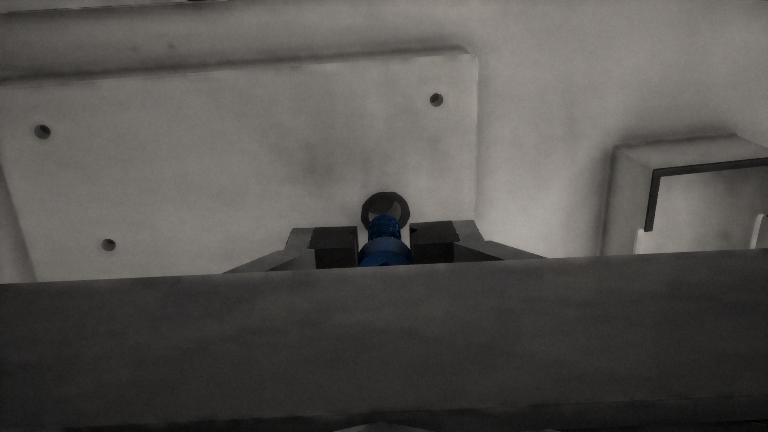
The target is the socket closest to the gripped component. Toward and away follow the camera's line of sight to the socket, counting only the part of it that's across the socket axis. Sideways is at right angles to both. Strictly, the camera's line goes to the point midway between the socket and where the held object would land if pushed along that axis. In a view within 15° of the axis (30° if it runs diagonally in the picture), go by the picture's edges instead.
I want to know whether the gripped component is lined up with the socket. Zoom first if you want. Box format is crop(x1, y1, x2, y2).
crop(330, 160, 470, 300)
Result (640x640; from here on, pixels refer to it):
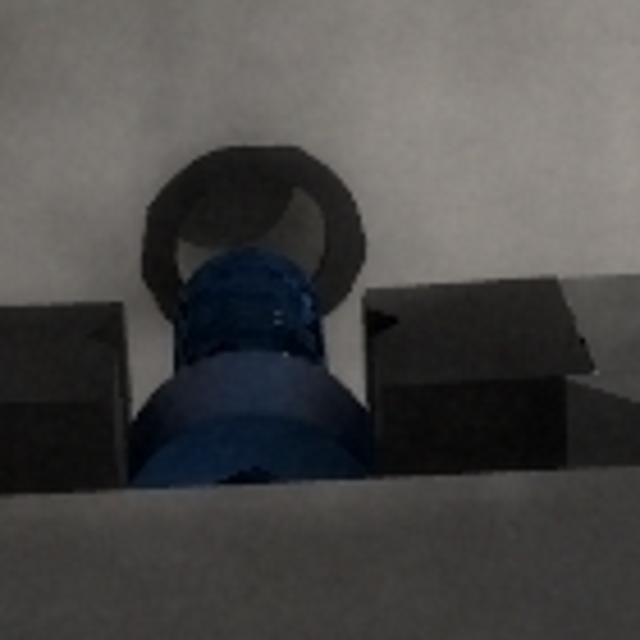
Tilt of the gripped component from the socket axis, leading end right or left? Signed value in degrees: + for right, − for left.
+8
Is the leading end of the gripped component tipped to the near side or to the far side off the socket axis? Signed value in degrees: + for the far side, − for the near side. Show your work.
Leading end at [248, 313]
20 mm back along its center line: [249, 460]
If it were straight, that would be at [318, 481]
The difference has a component of 43.3 px to the near side
At about 17.59 px/mm, that's 43.3 / 17.59 = 2.5 mm
Its rear end leans asin(2.5 / 20) = 7° that way, so its leading end points to the far side
Answer: +7
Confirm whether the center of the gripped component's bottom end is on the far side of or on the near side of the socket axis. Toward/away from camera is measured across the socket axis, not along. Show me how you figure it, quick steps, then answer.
Leading end at [248, 313], socket at [253, 247]
Gap along the axis ≈ 3.6 mm
Pushed straight in, it lands at [237, 288]
Its miss has a component of 30.8 px to the far side
Scale that way ≈ 15.81 px/mm
Offset = 30.8 / 15.81 = 1.9 mm
Answer: Far side
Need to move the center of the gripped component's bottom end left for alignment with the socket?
No
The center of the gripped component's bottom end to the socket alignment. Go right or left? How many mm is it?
Right, 1.7 mm
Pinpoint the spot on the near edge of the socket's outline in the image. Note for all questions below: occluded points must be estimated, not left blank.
[224, 182]
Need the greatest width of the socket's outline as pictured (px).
156 px
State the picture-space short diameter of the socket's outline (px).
140 px
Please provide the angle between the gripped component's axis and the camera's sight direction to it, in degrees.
21 degrees
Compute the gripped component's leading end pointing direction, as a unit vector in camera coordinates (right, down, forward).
[0.00, -0.34, 0.94]
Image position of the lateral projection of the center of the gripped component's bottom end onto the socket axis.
[264, 272]
